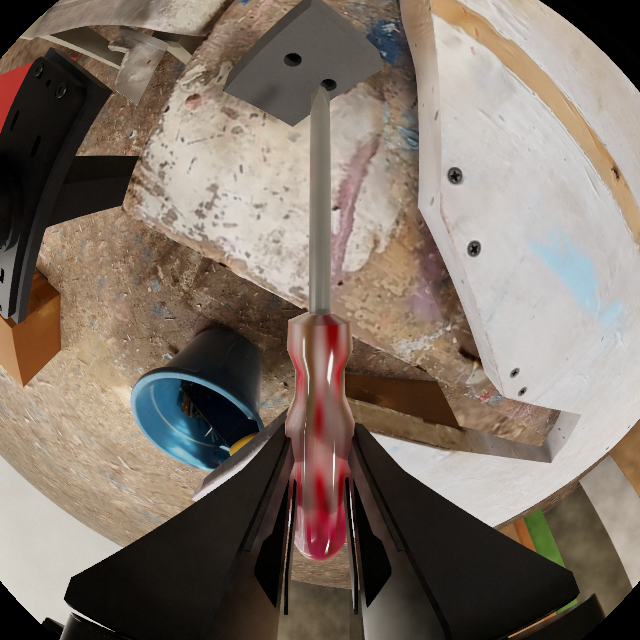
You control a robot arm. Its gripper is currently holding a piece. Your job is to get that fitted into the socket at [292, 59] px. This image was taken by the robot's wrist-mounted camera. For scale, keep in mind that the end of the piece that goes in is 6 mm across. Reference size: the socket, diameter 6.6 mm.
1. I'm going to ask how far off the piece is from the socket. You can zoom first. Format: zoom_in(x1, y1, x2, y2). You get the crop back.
zoom_in(250, 40, 390, 180)
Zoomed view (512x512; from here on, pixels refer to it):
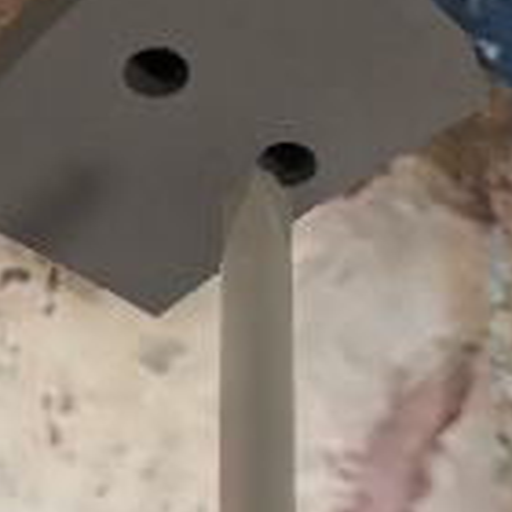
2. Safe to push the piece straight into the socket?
No. Swing the piece's rear end 15 degrees toward the viewer, pivoting on its leading end. Shift the piece 9.7 mm to the left and 1.5 mm away from the viewer. Then guide it straight in.
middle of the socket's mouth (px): (156, 73)
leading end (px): (257, 172)
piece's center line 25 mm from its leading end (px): (256, 408)
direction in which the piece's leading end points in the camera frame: [0.00, -0.99, -0.14]
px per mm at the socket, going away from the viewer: 7.6
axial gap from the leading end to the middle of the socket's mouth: 20.4 mm
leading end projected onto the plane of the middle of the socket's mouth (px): (255, 63)
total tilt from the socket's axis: 15 degrees
